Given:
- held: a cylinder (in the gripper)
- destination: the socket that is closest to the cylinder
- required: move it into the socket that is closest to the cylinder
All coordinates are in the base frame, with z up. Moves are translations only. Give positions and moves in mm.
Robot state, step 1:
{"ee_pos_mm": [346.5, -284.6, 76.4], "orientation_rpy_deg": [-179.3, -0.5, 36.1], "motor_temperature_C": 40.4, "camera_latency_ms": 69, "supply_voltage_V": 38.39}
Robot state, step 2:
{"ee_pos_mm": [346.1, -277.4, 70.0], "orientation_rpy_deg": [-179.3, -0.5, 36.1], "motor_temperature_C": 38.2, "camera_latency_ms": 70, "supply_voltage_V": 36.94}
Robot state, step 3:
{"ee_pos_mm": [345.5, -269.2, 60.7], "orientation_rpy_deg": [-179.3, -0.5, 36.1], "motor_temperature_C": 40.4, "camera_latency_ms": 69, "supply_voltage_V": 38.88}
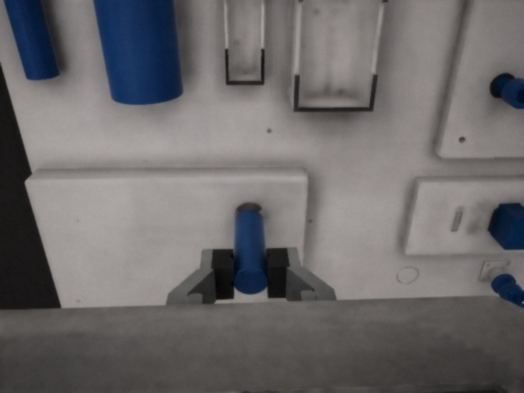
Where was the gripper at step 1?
[346.5, -284.6, 76.4]
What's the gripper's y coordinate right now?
-269.2
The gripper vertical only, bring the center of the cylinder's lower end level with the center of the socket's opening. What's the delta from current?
[0.0, 0.0, -6.3]
